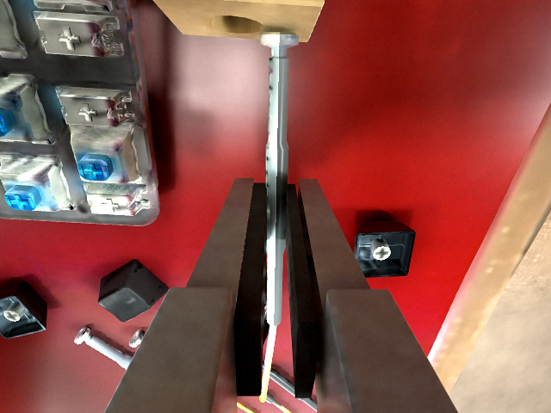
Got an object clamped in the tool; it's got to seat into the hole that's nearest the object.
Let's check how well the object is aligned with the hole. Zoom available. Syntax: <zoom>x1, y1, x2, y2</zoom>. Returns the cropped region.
<zoom>100, 0, 390, 290</zoom>
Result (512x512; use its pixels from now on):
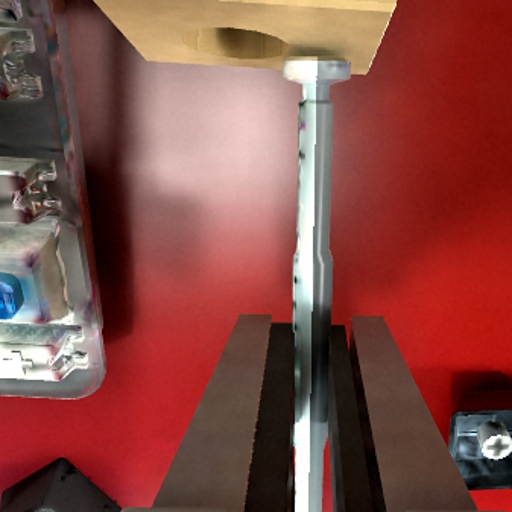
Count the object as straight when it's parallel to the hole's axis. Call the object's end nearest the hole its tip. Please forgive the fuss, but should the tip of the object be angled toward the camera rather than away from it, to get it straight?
No
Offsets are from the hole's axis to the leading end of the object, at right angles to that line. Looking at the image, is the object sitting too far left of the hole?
No
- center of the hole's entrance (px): (235, 44)
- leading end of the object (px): (316, 56)
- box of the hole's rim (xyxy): [180, 27, 288, 58]
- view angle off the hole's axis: 75°
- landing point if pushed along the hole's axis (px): (317, 50)
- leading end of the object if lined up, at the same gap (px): (235, 51)
